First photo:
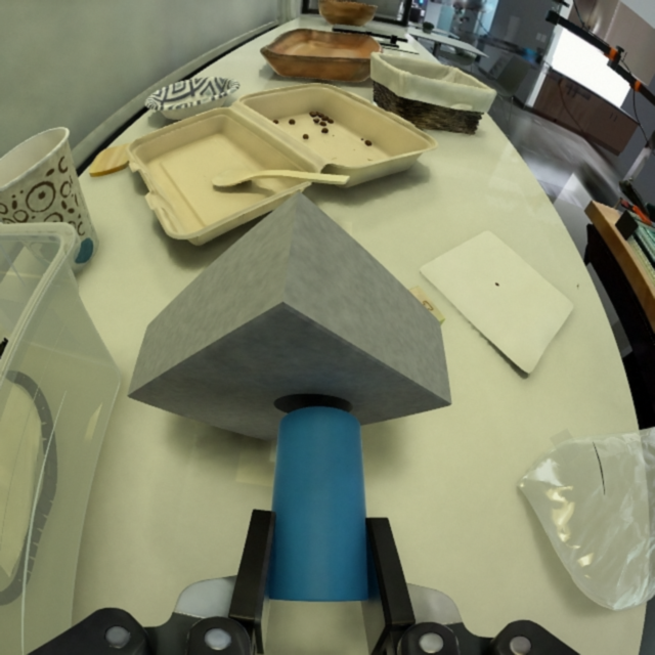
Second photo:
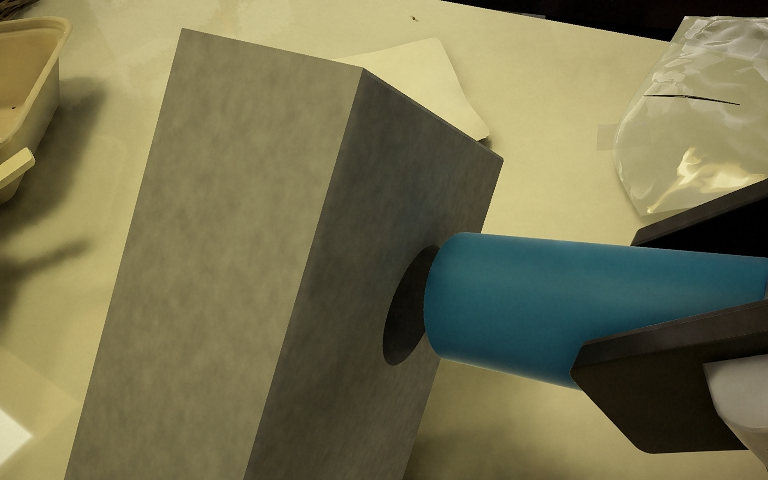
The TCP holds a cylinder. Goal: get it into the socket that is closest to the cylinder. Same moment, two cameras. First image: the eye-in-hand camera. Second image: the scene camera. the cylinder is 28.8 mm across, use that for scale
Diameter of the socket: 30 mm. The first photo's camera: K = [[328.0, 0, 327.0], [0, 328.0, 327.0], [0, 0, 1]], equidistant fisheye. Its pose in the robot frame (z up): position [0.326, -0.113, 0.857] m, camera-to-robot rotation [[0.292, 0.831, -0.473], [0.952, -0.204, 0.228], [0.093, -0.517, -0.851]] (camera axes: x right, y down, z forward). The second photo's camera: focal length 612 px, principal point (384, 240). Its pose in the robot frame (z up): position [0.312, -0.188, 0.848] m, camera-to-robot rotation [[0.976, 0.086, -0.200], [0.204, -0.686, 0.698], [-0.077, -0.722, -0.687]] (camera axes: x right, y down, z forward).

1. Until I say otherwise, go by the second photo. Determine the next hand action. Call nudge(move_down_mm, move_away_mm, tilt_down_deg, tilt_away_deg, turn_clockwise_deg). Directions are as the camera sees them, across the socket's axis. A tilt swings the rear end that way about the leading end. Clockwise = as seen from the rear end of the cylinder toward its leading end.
nudge(5.5, 3.3, 10, 13, 0)
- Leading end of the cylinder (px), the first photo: (319, 428)
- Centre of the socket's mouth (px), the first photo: (313, 407)
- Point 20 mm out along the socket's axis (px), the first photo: (310, 458)
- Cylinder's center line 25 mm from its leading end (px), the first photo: (319, 495)
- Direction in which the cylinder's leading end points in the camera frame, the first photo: [0.00, -0.67, 0.74]
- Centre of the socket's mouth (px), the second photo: (415, 305)
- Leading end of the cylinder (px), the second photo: (457, 295)
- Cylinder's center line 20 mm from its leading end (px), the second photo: (542, 308)
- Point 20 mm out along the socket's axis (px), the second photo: (494, 336)
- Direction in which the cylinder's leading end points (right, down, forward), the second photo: [-0.80, -0.08, 0.59]
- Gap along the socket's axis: 9.6 mm
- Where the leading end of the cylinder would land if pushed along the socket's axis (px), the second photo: (419, 281)
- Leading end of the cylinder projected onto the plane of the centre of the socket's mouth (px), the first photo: (320, 402)
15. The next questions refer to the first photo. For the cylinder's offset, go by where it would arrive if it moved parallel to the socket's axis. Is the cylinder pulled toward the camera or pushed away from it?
pulled
